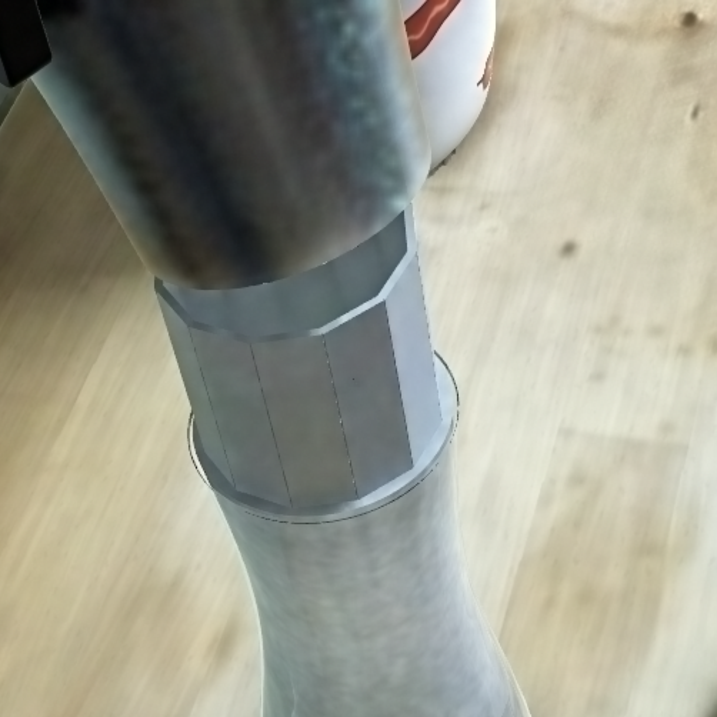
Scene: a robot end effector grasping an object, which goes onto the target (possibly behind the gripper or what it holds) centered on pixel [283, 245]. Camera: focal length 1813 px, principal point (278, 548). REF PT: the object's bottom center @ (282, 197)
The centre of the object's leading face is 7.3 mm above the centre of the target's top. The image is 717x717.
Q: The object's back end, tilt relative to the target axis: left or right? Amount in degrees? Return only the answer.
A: 8 deg left
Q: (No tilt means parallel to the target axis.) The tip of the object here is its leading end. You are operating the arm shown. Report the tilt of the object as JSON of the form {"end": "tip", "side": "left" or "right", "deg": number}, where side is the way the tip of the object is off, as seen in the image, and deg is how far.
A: {"end": "tip", "side": "right", "deg": 8}
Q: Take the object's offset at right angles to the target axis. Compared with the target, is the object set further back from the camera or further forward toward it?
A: Further back
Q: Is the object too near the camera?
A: No
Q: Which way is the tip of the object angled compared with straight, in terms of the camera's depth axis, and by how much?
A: Toward the camera, 12°
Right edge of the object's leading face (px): (430, 143)
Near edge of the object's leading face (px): (295, 276)
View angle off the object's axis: 62 deg
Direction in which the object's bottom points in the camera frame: [0.33, 0.72, 0.61]
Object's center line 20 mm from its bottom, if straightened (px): (259, 93)
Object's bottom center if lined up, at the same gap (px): (275, 210)
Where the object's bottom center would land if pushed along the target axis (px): (290, 232)
